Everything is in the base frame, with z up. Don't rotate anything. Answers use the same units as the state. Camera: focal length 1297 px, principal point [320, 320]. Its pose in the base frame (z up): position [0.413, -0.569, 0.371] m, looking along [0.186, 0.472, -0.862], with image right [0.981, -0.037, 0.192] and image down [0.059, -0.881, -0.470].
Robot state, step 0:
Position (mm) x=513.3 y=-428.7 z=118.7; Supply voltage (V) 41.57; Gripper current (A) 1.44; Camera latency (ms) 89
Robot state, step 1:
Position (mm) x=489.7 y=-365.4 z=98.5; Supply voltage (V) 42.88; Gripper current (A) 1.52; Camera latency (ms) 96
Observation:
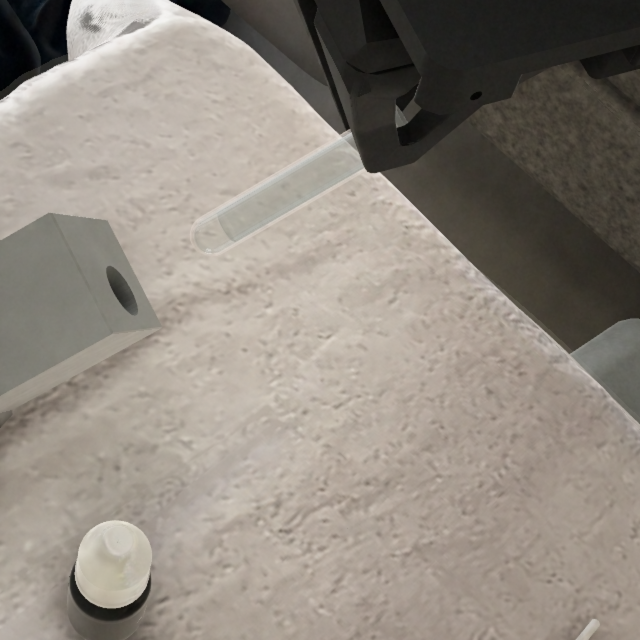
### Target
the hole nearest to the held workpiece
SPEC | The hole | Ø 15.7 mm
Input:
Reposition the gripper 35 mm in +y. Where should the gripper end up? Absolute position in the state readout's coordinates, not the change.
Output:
x=489.7 y=-330.4 z=98.5
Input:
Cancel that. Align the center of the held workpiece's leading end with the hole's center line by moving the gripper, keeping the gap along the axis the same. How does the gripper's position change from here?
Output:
x=1.2 y=0.2 z=-1.8
